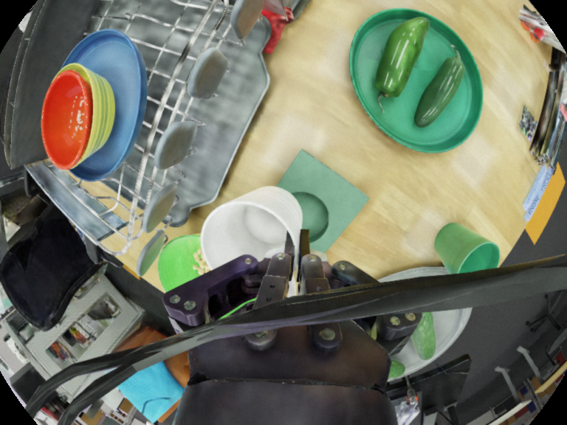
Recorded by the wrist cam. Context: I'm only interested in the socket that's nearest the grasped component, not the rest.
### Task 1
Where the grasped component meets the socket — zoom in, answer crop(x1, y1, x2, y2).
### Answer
crop(190, 90, 390, 290)
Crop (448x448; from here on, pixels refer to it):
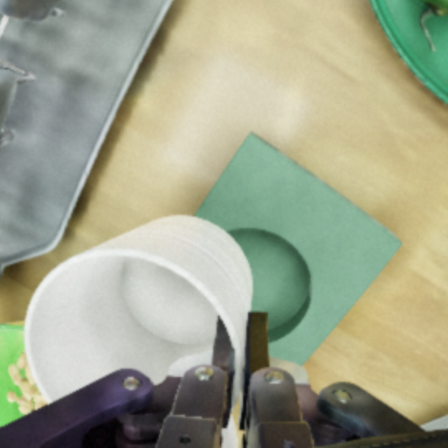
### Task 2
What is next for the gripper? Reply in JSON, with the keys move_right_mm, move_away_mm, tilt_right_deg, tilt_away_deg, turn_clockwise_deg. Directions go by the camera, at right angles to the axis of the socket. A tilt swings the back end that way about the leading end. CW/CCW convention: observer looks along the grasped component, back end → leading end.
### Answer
{"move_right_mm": 31.8, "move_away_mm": 7.0, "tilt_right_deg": 3, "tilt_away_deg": 2, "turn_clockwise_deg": 0}
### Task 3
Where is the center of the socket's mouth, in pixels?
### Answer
(248, 289)
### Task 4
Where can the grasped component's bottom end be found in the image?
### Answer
(183, 283)
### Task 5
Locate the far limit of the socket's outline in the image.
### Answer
(230, 342)
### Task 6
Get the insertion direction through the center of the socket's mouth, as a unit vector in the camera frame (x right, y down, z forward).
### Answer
[0.13, -0.33, 0.93]
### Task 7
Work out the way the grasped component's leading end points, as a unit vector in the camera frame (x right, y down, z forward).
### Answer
[0.16, -0.28, 0.94]
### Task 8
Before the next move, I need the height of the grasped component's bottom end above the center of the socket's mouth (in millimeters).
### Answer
36
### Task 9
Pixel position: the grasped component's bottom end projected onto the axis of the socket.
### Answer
(244, 317)
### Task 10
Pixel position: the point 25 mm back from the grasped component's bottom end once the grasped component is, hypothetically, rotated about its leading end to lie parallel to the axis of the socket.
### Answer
(172, 304)
